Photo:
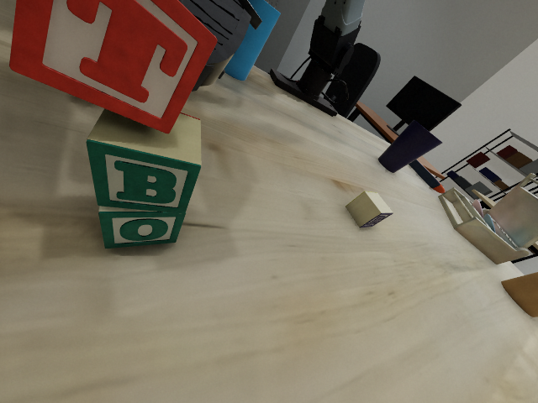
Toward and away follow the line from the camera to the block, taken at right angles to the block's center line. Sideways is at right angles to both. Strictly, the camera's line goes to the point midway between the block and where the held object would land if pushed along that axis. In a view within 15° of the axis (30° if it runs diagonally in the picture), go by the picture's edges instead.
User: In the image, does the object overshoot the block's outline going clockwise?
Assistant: No.

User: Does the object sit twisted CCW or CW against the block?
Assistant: It sits twisted 13° CCW.

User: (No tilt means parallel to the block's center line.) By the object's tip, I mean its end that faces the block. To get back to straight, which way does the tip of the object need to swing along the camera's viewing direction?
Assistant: Away from the camera

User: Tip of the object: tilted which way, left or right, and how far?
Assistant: 16° to the left

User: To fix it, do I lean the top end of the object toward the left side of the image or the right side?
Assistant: Left side

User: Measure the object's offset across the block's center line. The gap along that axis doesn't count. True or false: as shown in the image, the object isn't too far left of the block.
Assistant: False

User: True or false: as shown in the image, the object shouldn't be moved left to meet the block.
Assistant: True
